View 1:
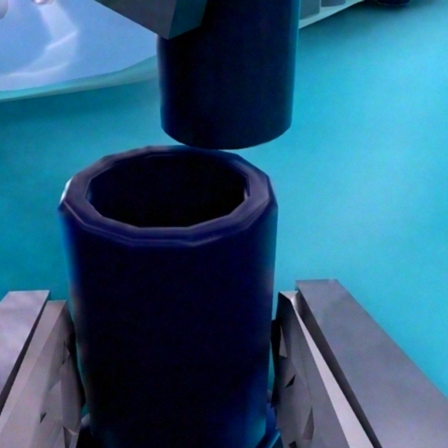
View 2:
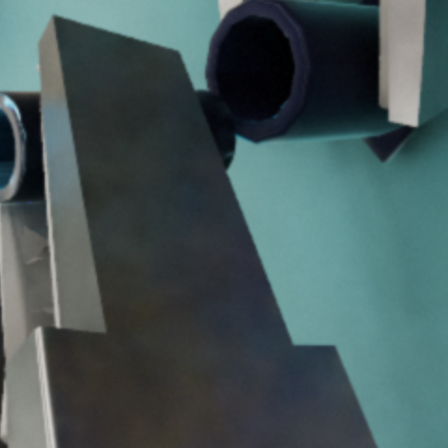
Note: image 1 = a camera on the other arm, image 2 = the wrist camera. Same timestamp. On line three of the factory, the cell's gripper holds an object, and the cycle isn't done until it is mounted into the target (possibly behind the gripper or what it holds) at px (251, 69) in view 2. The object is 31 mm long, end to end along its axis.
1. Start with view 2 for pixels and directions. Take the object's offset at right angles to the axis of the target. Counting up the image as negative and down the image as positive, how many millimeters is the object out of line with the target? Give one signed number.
+8.6 mm

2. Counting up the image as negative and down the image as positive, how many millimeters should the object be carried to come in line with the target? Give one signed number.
-8.6 mm

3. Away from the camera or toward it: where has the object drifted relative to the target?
Away from it

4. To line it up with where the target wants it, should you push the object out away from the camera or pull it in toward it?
Pull in
